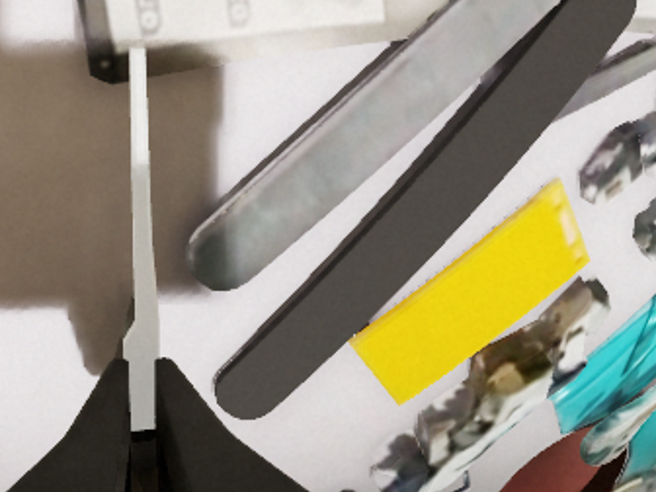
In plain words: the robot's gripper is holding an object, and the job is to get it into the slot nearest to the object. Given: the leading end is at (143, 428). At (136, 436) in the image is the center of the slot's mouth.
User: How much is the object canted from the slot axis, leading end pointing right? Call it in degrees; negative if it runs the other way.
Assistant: -10
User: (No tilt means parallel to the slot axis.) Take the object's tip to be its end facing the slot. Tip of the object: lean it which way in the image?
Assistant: Right
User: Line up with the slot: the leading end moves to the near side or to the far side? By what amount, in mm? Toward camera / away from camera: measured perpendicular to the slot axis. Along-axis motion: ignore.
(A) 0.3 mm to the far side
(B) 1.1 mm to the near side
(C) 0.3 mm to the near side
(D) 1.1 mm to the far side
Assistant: D
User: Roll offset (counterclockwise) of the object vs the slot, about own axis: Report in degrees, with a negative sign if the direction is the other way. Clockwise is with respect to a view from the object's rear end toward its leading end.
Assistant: 6
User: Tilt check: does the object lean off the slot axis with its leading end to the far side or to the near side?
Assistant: Far side
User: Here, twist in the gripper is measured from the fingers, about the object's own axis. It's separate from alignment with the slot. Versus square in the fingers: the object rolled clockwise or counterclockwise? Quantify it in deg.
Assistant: Counterclockwise, 5°
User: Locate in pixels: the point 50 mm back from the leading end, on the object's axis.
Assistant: (134, 187)
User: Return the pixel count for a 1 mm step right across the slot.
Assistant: 5.1
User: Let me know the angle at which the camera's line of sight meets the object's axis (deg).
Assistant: 45°
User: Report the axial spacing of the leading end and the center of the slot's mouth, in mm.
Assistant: 2.6 mm
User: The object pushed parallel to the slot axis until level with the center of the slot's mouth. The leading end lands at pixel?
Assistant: (146, 437)
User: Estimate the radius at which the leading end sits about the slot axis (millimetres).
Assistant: 2.0 mm
